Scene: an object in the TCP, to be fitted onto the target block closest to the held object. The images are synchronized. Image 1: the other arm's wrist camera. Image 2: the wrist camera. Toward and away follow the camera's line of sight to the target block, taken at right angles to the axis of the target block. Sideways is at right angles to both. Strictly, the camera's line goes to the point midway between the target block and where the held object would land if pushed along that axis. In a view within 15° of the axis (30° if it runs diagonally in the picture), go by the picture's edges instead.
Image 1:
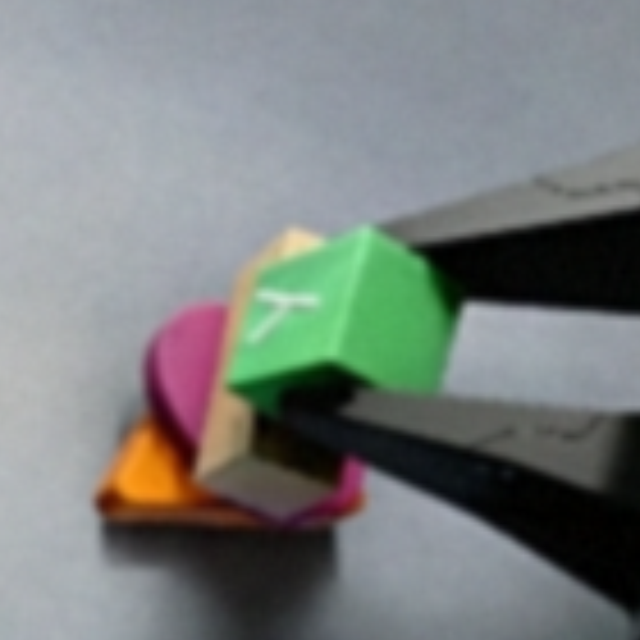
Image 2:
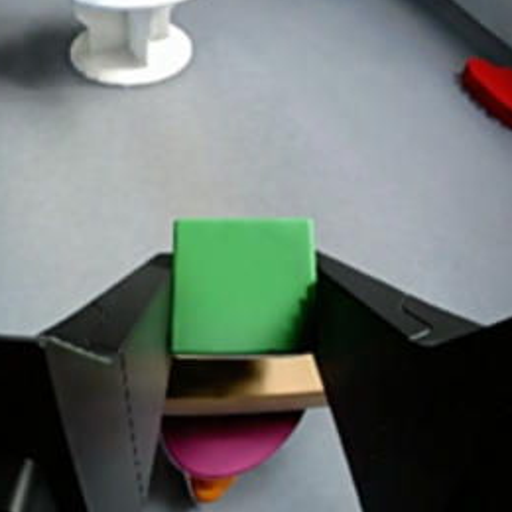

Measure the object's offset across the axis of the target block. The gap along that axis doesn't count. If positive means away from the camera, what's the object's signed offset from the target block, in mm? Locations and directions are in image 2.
+6.4 mm
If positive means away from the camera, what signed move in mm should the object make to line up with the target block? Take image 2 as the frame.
-6.4 mm
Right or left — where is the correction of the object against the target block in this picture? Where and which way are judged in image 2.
Right
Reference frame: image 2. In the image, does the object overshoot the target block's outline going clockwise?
Yes.
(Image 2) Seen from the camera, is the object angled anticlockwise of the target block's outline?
No
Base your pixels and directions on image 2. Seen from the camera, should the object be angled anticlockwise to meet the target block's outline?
Yes
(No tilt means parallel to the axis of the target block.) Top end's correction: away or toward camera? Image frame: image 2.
away
